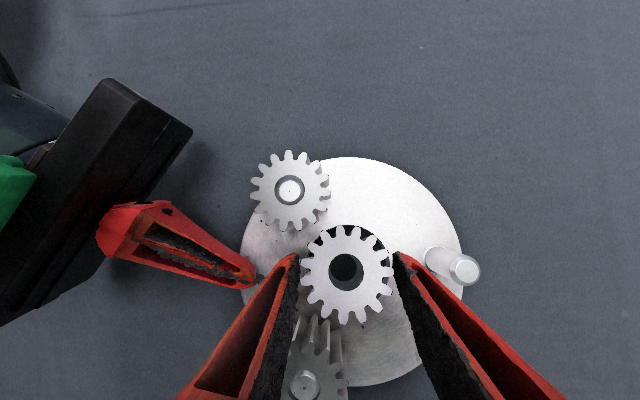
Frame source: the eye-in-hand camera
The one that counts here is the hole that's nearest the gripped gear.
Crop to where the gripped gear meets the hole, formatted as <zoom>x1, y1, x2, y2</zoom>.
<zoom>260, 190, 410, 340</zoom>
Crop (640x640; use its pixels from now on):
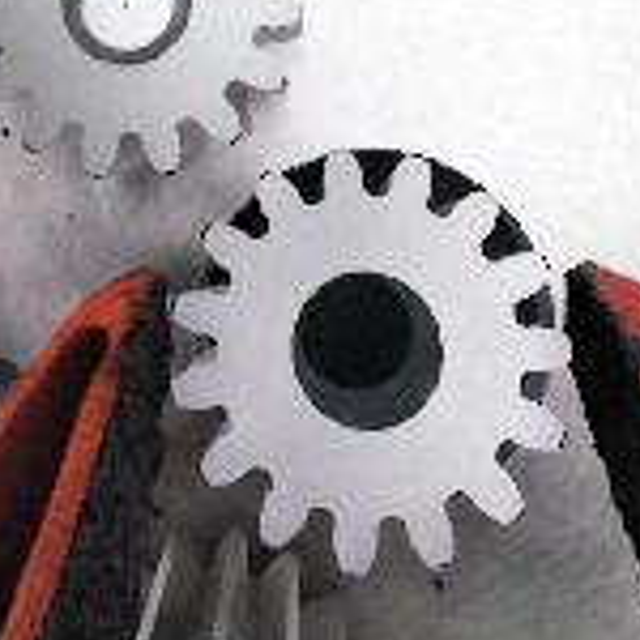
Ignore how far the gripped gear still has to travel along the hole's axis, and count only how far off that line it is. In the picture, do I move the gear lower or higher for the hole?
Move it lower in the picture.
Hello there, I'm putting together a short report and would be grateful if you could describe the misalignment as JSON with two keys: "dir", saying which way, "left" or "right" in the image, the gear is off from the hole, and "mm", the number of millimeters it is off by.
{"dir": "left", "mm": 3}
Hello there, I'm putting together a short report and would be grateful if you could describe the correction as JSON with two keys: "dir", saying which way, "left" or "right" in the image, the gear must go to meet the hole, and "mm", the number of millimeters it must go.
{"dir": "right", "mm": 3}
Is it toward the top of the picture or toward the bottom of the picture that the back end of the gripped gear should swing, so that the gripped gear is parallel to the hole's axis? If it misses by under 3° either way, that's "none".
Down
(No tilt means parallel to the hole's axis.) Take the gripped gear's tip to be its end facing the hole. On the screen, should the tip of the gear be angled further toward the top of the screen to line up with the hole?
Yes
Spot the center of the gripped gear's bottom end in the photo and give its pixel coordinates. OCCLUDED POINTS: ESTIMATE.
(355, 329)
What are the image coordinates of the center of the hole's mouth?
(373, 327)
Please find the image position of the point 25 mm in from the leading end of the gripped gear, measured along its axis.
(366, 348)
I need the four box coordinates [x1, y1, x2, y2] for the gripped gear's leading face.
[200, 171, 517, 504]
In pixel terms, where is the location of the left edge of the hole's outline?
(197, 324)
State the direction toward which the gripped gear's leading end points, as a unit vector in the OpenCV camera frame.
[0.07, 0.26, 0.96]
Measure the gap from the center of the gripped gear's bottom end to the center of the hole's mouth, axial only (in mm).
8 mm
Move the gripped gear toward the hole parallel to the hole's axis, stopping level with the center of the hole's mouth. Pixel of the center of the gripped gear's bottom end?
(351, 313)
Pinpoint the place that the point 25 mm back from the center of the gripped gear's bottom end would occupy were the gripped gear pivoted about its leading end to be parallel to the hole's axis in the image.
(371, 394)
